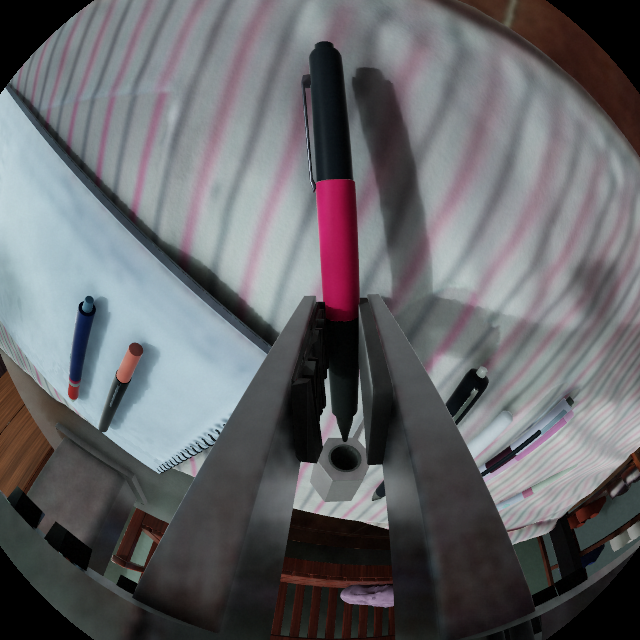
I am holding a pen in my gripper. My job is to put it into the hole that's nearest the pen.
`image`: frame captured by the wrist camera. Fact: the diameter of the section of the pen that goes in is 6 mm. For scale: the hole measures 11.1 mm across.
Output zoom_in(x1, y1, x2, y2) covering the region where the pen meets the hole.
zoom_in(290, 390, 400, 500)
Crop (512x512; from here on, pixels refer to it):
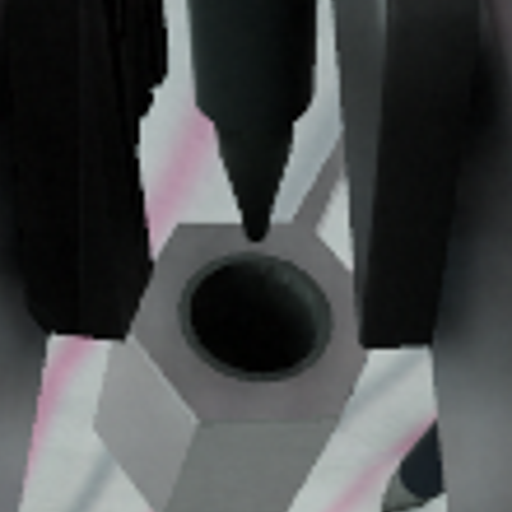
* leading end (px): (256, 233)
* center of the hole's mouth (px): (256, 315)
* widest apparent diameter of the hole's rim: 134 px
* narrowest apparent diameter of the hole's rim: 109 px
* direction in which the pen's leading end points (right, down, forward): [0.06, 0.93, 0.36]
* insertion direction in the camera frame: [-0.12, 0.86, 0.50]
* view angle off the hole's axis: 33°
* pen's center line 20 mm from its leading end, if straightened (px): (304, 83)
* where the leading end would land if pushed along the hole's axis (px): (251, 246)

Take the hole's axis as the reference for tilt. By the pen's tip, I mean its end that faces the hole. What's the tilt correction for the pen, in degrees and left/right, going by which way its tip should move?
13° left

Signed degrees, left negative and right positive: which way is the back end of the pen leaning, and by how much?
-13°

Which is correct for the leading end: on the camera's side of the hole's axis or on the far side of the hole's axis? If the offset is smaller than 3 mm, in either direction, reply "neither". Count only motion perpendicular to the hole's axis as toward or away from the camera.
far side

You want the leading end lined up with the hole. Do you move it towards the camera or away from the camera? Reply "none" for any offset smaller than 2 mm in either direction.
towards

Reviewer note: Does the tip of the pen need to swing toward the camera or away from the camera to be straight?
The tip needs to swing 5° away from the camera.

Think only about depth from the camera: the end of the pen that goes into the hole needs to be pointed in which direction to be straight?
Away from the camera
